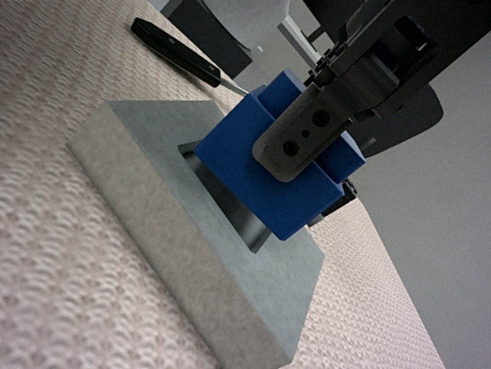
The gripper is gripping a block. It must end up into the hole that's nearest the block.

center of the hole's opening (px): (237, 186)
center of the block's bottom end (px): (248, 178)
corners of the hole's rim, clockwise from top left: (174, 145), (225, 134), (284, 216), (254, 256)
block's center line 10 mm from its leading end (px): (261, 166)
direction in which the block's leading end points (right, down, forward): [-0.70, 0.62, 0.35]

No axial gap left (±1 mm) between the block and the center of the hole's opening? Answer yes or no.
no
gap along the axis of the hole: 7.3 mm
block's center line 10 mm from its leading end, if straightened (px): (262, 168)
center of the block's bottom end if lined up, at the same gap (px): (247, 178)
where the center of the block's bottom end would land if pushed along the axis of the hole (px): (238, 186)

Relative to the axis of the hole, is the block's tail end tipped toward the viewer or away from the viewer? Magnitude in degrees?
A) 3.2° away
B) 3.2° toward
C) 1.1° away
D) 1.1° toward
A

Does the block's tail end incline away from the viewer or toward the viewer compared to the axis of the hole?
away

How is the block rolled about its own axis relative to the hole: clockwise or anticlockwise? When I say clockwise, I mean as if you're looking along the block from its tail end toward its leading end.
anticlockwise

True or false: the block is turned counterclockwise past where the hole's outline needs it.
True

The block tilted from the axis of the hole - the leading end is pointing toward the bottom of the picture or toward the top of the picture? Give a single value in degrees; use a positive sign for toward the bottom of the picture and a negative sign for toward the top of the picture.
5.2
